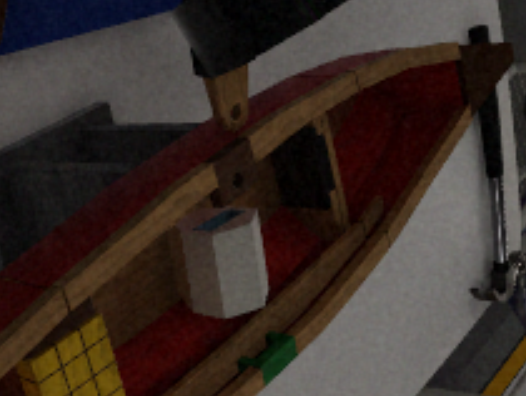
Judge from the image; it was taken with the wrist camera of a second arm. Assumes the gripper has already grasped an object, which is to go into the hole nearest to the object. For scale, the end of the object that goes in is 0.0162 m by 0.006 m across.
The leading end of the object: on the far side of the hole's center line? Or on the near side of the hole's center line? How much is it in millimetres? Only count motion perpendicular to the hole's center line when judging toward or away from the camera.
Unclear from this view: somewhere between 14 mm to the near side and 1 mm to the near side. I'd look again from closer, or from another side.
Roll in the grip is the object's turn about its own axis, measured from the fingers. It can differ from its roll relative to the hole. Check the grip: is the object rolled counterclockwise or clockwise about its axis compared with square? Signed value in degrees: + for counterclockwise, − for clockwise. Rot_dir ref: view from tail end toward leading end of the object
-12
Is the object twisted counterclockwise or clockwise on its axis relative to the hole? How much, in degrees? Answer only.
9° clockwise
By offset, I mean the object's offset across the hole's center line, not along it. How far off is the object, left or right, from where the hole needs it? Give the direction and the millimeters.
11 mm right
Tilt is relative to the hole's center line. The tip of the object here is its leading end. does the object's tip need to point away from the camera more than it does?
no
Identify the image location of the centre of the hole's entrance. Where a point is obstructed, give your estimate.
[219, 220]
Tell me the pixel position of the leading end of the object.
[233, 128]
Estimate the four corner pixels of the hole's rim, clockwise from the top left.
[196, 228], [226, 210], [241, 212], [212, 230]
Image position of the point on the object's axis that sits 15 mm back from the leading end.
[228, 90]
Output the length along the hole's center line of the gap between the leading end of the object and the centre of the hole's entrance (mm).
35
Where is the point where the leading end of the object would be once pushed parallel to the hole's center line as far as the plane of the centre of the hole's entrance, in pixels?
[248, 218]
